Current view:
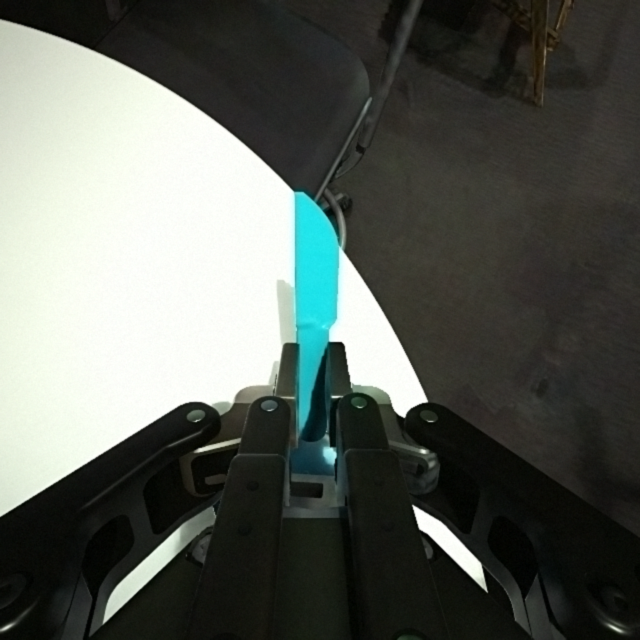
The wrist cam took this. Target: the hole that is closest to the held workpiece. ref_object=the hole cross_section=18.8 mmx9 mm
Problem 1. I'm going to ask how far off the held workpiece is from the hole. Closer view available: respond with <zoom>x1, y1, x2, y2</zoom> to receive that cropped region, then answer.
<zoom>220, 320, 410, 510</zoom>
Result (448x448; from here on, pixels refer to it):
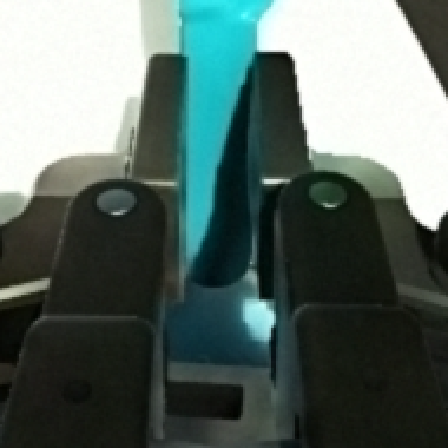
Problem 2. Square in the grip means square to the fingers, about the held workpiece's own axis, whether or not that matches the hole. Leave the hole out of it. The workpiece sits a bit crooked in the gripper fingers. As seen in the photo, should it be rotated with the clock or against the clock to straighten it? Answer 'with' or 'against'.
with
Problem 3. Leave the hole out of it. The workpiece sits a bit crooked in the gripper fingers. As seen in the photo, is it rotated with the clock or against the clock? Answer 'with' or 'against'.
against
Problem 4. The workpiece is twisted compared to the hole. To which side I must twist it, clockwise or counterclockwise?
Clockwise
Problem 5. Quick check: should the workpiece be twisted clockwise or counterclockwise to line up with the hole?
clockwise
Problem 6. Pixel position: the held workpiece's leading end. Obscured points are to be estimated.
[216, 283]
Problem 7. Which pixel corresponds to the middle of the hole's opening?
[195, 399]
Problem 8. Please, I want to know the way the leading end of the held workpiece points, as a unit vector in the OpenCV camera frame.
[-0.01, 0.93, 0.36]
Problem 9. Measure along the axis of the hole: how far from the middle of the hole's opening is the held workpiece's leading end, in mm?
27.1 mm
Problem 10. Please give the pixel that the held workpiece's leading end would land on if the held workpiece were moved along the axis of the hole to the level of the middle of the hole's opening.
[216, 396]
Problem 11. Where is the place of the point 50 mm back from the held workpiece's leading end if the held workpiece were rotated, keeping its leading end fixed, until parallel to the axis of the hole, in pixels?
[217, 37]
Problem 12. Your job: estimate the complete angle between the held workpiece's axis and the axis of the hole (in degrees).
2.2°
